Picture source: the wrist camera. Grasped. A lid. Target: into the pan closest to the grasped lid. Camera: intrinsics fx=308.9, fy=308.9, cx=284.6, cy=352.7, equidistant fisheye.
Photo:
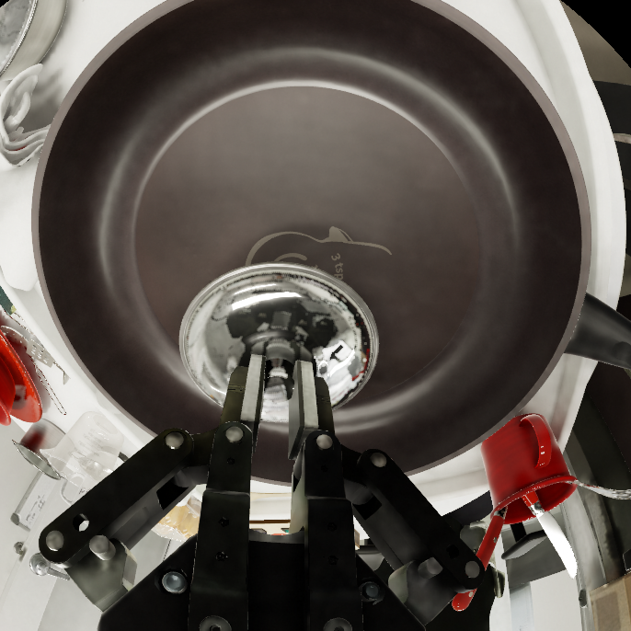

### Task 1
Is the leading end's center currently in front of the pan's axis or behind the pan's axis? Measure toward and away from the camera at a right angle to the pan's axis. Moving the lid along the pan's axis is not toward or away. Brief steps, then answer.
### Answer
Leading end at x=278, y=355, pan at x=287, y=324
Gap along the axis ≈ 6.8 mm
Pushed straight in, it lands at x=280, y=347
Its miss has a component of 23.7 px away from the viewer
Scale that way ≈ 1.69 px/mm
Offset = 23.7 / 1.69 = 14.0 mm
Final answer: behind
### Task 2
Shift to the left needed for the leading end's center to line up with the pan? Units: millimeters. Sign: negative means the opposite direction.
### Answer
-0.6
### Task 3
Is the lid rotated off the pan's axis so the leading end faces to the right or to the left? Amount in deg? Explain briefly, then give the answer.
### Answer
Leading end at x=278, y=355
20 mm back along its center line: x=276, y=385
If it were straight, that would be at x=270, y=385
The difference has a component of 6.1 px to the right
At about 2.36 px/mm, that's 6.1 / 2.36 = 2.6 mm
Its tail end leans asin(2.6 / 20) = 7° that way, so its leading end points to the left
Final answer: left, 7°
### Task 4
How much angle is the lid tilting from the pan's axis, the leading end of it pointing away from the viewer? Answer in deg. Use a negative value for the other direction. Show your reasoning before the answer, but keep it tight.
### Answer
If it were straight, the lid would be seen about 40° from end-on
It's seen about 39° from end-on
Its tail end leans 40 - 39 = 1° toward the viewer, so its leading end points away from the viewer
Final answer: 1
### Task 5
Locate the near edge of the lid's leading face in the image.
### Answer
x=302, y=263
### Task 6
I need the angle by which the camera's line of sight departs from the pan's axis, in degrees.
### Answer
34°
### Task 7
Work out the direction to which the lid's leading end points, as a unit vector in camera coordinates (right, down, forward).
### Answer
[0.02, -0.62, 0.78]
